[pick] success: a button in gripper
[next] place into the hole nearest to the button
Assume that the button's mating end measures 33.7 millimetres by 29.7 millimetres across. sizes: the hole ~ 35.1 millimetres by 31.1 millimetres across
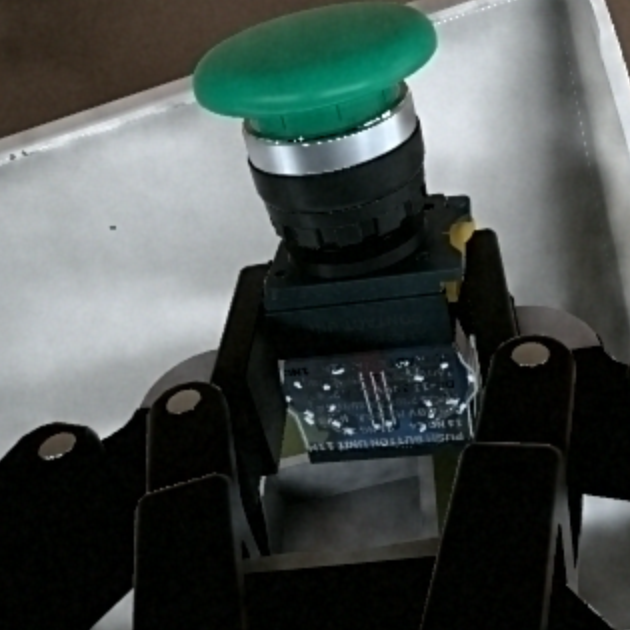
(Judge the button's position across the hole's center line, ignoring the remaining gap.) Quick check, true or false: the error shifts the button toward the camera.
False
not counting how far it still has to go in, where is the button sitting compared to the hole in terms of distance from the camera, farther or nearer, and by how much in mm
farther, 6 mm
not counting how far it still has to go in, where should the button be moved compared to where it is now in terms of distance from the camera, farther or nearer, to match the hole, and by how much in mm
nearer, 6 mm
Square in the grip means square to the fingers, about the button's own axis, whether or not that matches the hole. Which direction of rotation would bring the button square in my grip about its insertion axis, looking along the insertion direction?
Counterclockwise
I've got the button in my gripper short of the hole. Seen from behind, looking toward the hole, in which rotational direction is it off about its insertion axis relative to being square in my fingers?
Clockwise
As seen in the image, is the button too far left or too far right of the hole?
Too far right
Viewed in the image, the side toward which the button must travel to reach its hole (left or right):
Left
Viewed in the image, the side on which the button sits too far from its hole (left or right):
Right
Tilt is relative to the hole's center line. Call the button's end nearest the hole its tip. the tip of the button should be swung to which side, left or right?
right
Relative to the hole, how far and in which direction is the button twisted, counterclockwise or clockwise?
It's twisted 5° clockwise.
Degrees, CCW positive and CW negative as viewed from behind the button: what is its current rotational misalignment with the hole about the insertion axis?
-5°
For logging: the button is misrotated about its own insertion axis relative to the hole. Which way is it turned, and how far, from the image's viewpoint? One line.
clockwise 5 degrees
